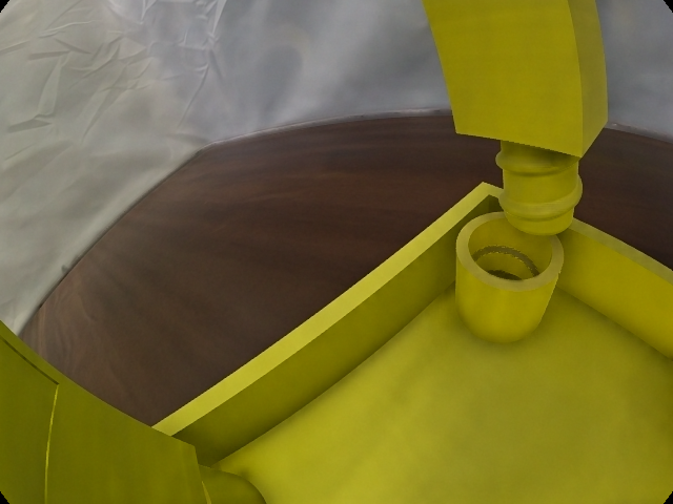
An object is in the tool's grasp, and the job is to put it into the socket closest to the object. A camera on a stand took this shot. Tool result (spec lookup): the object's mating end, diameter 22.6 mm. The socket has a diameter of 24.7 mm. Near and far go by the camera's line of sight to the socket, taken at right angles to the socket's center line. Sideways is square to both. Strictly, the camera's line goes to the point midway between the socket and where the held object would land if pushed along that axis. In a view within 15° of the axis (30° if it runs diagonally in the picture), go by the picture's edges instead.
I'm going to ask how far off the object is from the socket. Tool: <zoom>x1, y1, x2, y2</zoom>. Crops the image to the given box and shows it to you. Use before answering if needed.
<zoom>253, 0, 673, 420</zoom>
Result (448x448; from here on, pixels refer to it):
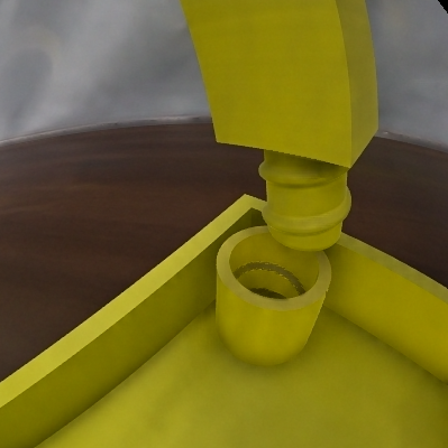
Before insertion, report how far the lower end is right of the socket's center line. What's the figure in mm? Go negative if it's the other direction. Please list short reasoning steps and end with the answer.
Lower end at (304, 228), socket at (274, 262)
Gap along the axis ≈ 7.0 mm
Pushed straight in, it lands at (300, 248)
Its miss has a component of 22.8 px right
Scale that way ≈ 3.55 px/mm
Offset = 22.8 / 3.55 = 6.4 mm
=> 6.4
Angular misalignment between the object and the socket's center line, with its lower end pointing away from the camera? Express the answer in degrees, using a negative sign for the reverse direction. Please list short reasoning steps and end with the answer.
If it were straight, the object would be seen about 55° from end-on
It's seen about 57° from end-on
Its tail end leans 57 - 55 = 2° away from the camera, so its lower end points towards the camera
=> -2
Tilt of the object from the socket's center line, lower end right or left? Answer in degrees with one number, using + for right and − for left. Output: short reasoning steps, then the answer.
Lower end at (304, 228)
50 mm back along its center line: (287, 20)
If it were straight, that would be at (306, 20)
The difference has a component of 18.9 px left
At about 4.83 px/mm, that's 18.9 / 4.83 = 3.9 mm
Its tail end leans asin(3.9 / 50) = 4° that way, so its lower end points right
=> 4
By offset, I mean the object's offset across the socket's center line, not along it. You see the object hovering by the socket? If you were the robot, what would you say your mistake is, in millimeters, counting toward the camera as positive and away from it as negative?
-7.7 mm
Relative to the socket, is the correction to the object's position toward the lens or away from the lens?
Toward the lens
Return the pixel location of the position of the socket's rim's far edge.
(280, 233)
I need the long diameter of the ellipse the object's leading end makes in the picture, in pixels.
74
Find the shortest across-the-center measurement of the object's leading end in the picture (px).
43
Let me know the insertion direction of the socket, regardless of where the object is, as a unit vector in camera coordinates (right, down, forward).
[0.29, 0.72, 0.63]
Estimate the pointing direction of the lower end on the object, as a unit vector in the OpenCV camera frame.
[0.33, 0.76, 0.56]
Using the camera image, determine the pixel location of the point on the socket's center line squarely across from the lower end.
(277, 241)
